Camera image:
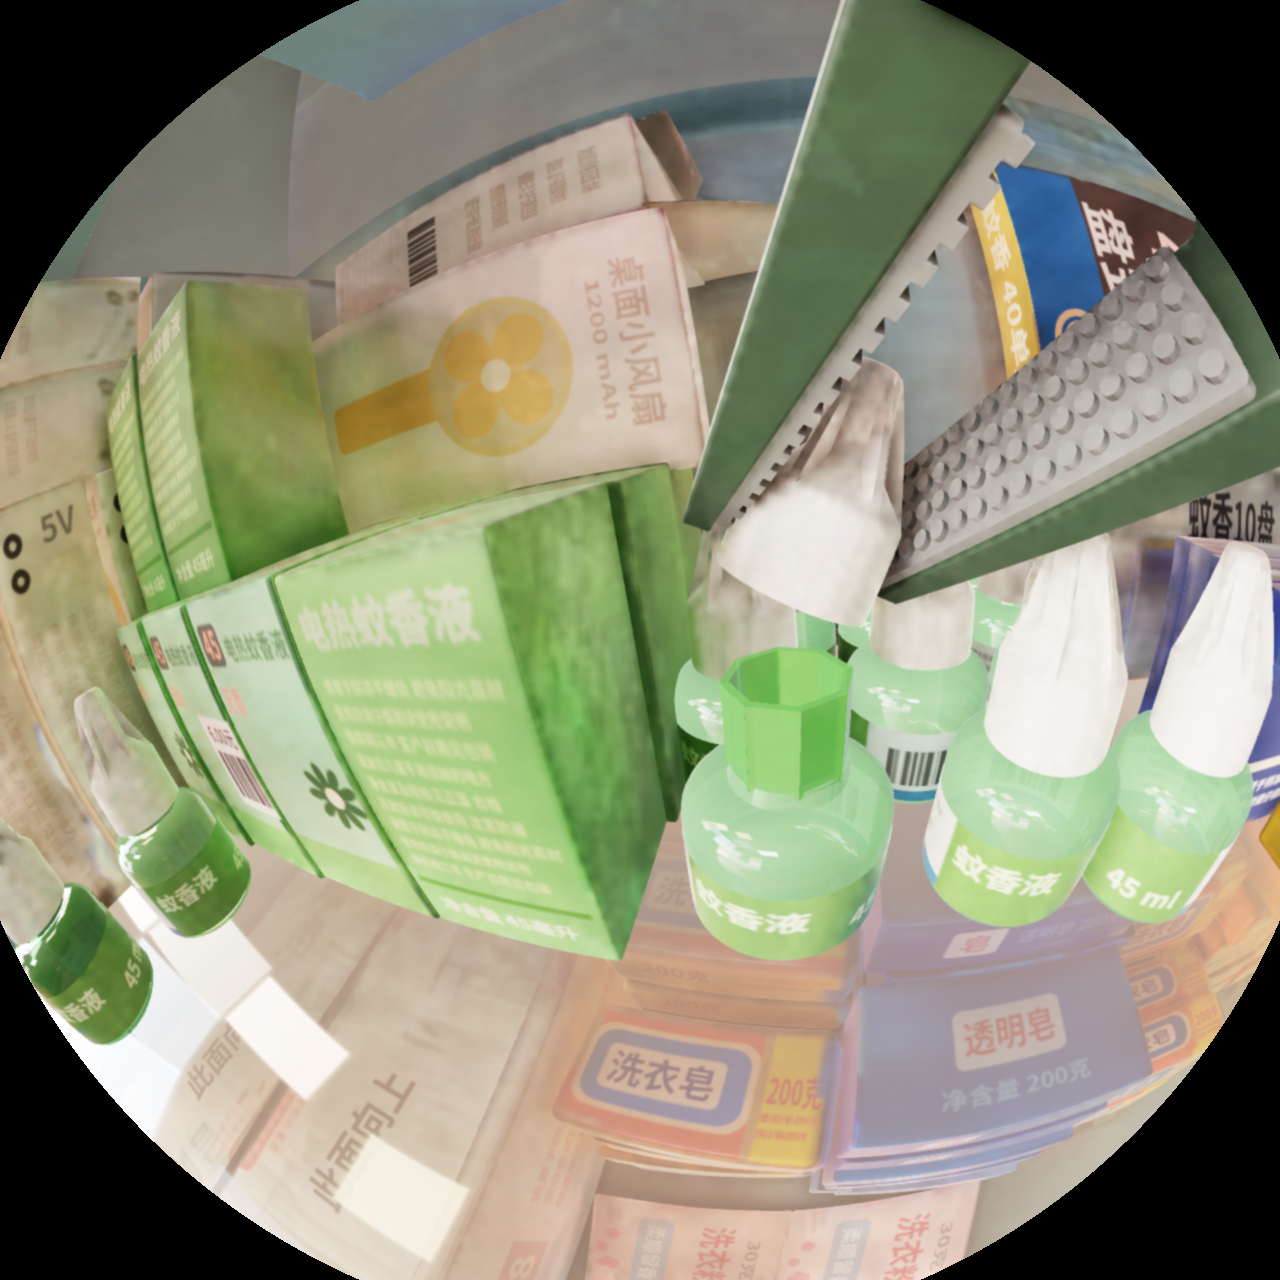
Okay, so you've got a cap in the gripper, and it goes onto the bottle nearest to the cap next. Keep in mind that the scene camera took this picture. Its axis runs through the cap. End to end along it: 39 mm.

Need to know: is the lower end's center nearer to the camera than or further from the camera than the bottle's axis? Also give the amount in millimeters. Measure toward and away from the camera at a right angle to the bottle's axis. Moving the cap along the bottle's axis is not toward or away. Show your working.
Lower end at [791, 587], bottle at [787, 675]
Gap along the axis ≈ 11.1 mm
Pushed straight on, it lands at [793, 648]
Its miss has a component of 26.3 px further from the camera
Scale that way ≈ 2.73 px/mm
Offset = 26.3 / 2.73 = 9.6 mm
Answer: Further, 9.6 mm
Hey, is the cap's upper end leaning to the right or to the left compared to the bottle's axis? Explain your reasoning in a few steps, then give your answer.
Lower end at [791, 587]
30 mm back along its center line: [857, 418]
If it were straight, that would be at [773, 402]
The difference has a component of 83.8 px to the right
At about 6.33 px/mm, that's 83.8 / 6.33 = 13.2 mm
Its upper end leans asin(13.2 / 30) = 26° that way, so its lower end points to the left
Answer: Right
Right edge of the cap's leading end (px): [863, 619]
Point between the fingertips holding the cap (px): [817, 497]
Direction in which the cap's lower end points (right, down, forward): [-0.30, 0.86, 0.41]
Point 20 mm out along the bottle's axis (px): [781, 549]
